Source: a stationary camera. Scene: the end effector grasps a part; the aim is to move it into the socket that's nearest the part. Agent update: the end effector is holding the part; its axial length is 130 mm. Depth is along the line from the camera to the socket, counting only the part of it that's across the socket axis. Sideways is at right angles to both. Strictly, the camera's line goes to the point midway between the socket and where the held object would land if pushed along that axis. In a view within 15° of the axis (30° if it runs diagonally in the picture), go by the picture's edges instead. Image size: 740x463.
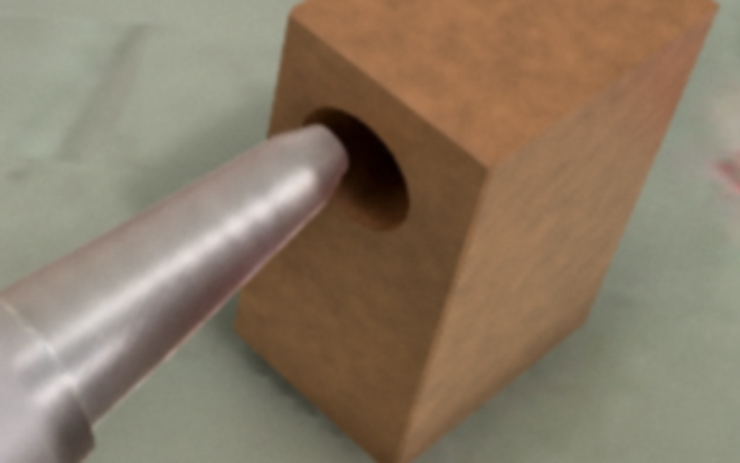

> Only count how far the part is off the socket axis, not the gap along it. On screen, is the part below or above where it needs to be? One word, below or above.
above

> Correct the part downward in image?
Yes

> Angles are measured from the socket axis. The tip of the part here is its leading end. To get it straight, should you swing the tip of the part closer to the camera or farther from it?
farther

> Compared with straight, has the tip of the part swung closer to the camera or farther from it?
closer

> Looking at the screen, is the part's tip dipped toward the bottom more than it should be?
No

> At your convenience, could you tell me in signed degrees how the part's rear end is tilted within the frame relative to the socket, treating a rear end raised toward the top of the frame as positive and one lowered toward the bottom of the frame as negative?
-2.0°
